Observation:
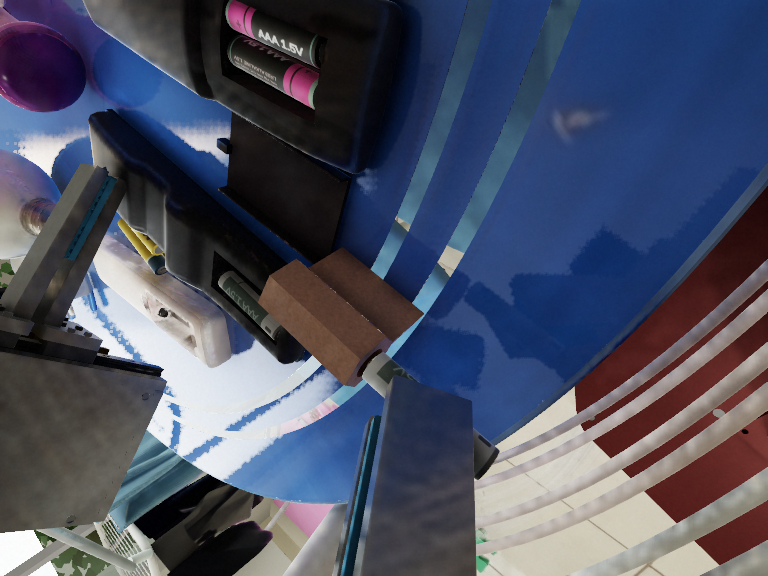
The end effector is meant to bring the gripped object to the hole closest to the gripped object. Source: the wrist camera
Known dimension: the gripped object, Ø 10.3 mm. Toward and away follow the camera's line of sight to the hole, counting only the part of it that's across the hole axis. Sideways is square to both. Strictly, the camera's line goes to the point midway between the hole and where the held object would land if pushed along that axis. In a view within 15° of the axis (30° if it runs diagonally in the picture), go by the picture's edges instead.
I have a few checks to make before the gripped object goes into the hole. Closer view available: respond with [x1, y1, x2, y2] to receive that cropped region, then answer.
[310, 310, 410, 410]
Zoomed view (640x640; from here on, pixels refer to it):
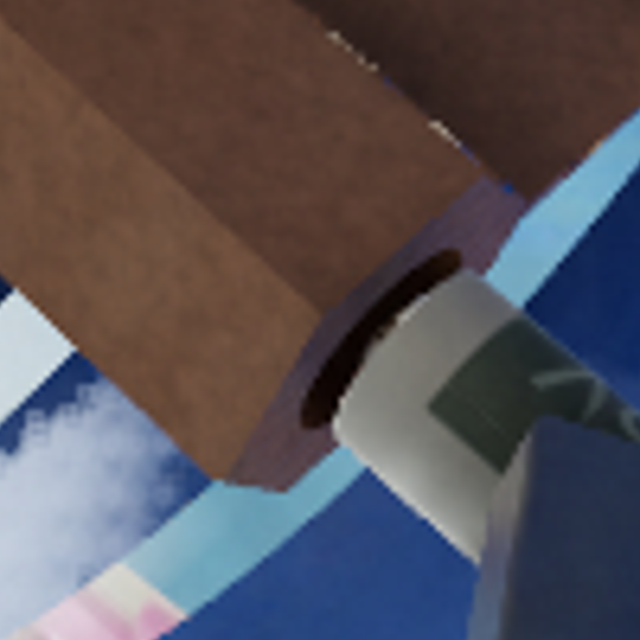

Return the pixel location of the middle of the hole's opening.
(382,339)

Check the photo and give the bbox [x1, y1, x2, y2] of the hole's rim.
[298, 248, 462, 430]

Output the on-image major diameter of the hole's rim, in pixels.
236

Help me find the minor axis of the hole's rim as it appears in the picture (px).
58

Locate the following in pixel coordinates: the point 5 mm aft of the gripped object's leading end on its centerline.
(462,403)

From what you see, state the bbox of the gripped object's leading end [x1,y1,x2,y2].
[312, 252, 455, 418]

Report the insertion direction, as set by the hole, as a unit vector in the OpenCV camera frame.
[-0.73, -0.60, 0.33]

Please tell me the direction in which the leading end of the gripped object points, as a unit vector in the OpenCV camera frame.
[-0.75, -0.59, 0.31]

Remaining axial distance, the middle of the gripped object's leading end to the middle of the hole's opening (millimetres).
1.9 mm

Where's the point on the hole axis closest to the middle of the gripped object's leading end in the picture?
(409,364)

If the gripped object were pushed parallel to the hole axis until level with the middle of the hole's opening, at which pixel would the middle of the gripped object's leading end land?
(357,310)

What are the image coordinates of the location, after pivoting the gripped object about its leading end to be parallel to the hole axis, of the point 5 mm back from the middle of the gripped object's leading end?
(460,405)

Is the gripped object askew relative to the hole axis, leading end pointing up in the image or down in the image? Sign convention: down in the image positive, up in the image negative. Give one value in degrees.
1

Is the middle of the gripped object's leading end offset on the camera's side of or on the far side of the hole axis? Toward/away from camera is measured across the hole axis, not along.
Camera's side
